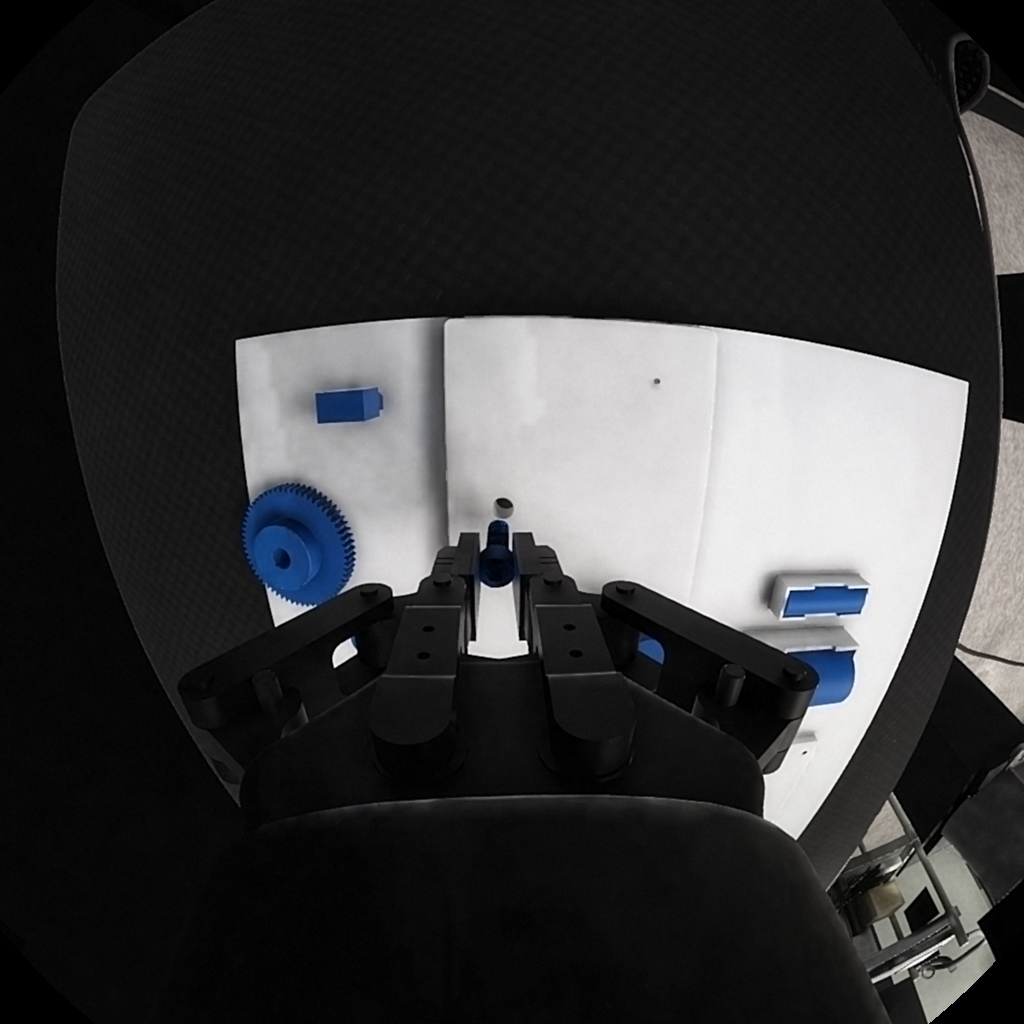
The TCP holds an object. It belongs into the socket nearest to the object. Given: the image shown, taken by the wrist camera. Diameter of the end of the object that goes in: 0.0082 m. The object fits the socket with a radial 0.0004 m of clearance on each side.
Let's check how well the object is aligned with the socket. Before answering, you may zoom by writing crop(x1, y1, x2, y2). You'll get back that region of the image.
crop(450, 470, 560, 580)
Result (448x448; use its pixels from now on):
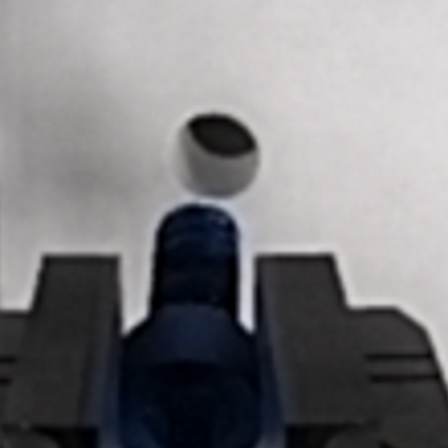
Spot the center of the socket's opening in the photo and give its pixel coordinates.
[213, 156]
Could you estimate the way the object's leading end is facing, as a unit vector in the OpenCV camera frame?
[0.01, -0.50, 0.86]
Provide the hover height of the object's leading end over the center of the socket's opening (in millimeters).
11
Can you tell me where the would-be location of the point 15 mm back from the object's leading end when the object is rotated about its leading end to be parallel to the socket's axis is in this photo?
[176, 296]
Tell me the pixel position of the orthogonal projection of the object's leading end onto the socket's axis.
[199, 192]
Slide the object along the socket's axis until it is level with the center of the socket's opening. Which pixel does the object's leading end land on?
[211, 199]
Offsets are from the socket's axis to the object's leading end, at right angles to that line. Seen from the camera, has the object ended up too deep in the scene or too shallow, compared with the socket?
Too deep
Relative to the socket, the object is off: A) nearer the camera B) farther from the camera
B
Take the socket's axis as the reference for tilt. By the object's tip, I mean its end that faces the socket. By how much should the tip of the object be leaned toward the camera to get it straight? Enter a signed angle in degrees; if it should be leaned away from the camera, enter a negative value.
-10°
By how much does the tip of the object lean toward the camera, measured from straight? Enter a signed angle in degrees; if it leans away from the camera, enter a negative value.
10°
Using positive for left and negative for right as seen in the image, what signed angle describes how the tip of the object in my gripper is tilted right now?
9°
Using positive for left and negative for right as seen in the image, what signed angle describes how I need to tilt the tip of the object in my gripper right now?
-9°
